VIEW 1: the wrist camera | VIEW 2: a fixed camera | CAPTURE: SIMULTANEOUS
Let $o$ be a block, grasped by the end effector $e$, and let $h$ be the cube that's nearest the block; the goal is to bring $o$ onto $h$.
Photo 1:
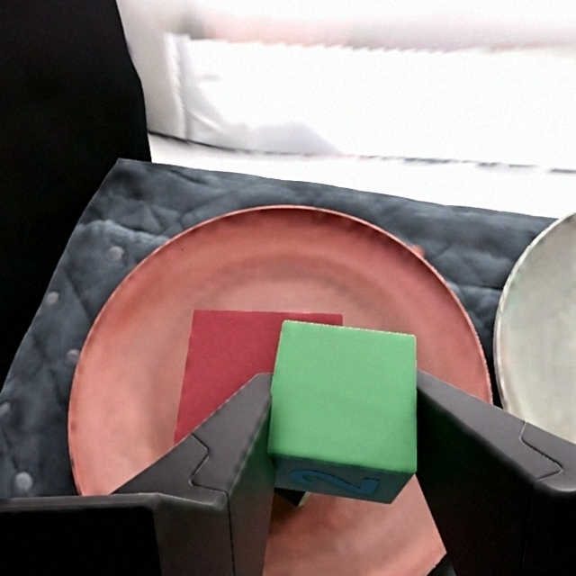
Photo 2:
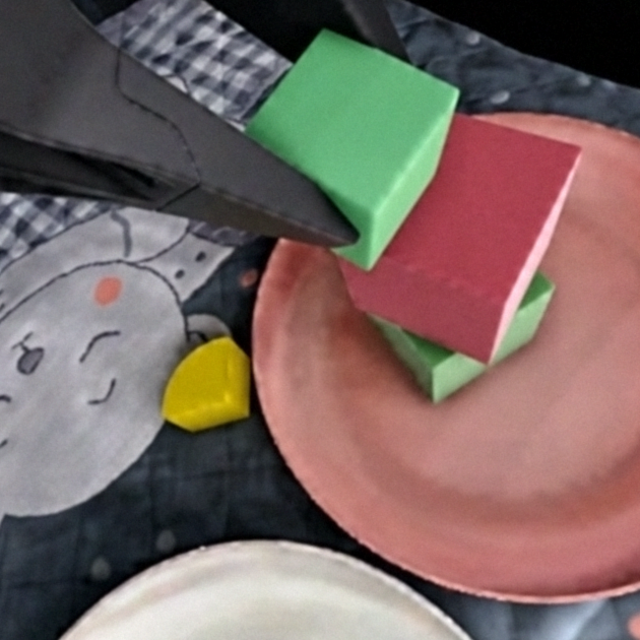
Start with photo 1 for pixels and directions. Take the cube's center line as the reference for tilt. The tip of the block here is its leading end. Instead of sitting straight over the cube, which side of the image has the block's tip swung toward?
Left

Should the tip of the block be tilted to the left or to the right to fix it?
The tip should be tilted to the right.

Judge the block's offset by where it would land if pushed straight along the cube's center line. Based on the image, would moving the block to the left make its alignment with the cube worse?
No

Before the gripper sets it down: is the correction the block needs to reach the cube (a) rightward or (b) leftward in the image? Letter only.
b

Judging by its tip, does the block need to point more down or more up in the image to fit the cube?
up

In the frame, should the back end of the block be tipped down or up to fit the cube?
down

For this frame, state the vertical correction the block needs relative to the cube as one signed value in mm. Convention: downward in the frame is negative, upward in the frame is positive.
+16.9 mm

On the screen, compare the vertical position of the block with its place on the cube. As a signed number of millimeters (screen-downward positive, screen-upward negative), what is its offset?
+16.9 mm

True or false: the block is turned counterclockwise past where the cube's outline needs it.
False

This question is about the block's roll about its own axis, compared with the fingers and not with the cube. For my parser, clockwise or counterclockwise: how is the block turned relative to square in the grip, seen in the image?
clockwise

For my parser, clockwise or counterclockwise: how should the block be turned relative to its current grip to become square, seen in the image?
counterclockwise

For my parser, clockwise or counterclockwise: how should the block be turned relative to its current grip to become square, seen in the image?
counterclockwise
